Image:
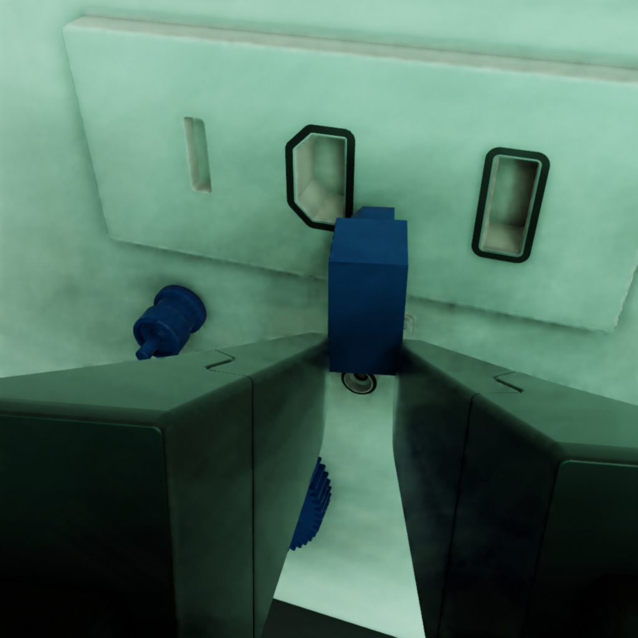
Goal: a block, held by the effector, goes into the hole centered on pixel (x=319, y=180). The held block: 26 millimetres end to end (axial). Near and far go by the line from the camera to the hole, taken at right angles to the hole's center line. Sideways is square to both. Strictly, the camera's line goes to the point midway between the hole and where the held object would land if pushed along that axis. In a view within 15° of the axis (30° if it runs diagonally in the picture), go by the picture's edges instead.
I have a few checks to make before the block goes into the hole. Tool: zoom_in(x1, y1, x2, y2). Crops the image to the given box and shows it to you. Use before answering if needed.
zoom_in(240, 90, 560, 410)
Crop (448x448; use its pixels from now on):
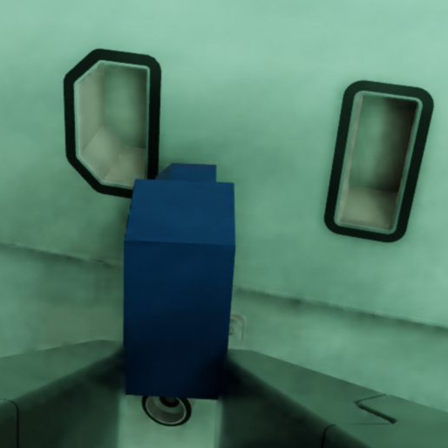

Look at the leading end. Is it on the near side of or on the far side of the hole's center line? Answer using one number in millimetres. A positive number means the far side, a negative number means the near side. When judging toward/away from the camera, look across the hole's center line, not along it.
0.4

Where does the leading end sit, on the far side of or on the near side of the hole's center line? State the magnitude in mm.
Far side, 0.4 mm

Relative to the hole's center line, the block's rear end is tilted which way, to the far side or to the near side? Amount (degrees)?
Near side, 11 degrees

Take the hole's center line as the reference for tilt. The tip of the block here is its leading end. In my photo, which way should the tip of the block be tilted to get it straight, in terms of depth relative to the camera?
Toward the camera

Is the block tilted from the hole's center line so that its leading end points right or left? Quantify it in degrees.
Left, 9 degrees

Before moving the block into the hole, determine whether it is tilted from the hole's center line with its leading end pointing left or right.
Left
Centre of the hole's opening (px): x=111, y=126
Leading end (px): x=183, y=219
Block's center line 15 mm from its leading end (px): x=179, y=274
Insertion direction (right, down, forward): [0.32, -0.59, 0.74]
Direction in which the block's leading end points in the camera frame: [0.10, -0.54, 0.83]
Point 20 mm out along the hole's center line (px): x=61, y=195
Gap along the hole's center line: 9.8 mm
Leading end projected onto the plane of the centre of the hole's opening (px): x=201, y=185
